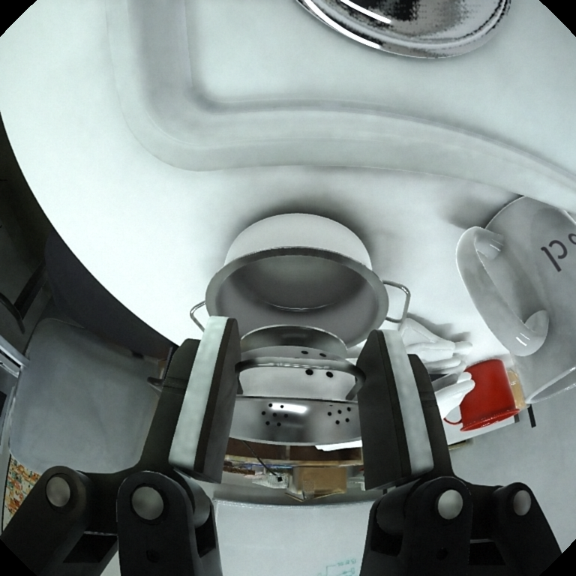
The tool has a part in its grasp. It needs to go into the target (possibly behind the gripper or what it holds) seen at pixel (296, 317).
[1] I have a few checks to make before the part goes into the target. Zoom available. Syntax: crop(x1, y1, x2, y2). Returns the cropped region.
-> crop(150, 240, 420, 510)
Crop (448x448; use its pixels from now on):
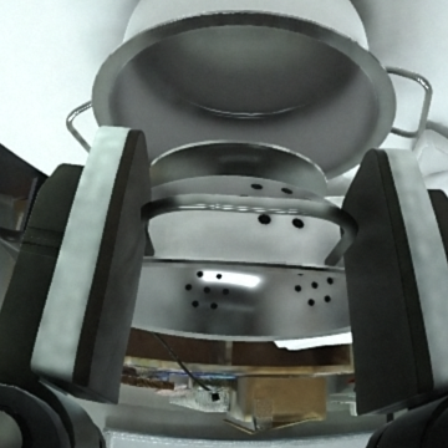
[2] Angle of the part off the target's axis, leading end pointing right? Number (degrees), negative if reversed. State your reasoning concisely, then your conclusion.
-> Leading end at [235, 189]
30 mm back along its center line: [231, 282]
If it were straight, that would be at [231, 283]
The difference has a component of 0.1 px left
At about 3.57 px/mm, that's 0.1 / 3.57 = 0.0 mm
Its back end leans asin(0.0 / 30) = 0° that way
=> 0
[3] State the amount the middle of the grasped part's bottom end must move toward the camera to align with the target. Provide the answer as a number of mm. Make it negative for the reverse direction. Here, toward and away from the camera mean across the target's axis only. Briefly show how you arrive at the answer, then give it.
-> Leading end at [235, 189], target at [242, 128]
Gap along the axis ≈ 20.0 mm
Pushed straight in, it lands at [238, 136]
Its miss has a component of 7.6 px away from the camera
Scale that way ≈ 1.65 px/mm
Offset = 7.6 / 1.65 = 4.6 mm
=> 4.6
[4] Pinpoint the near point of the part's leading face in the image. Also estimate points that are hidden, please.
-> [237, 139]
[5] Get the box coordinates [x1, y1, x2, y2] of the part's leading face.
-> [145, 139, 326, 224]
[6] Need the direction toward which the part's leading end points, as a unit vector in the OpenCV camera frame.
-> [0.05, -0.75, 0.66]
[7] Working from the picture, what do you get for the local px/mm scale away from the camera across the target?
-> 1.7
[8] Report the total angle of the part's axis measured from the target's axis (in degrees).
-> 1°
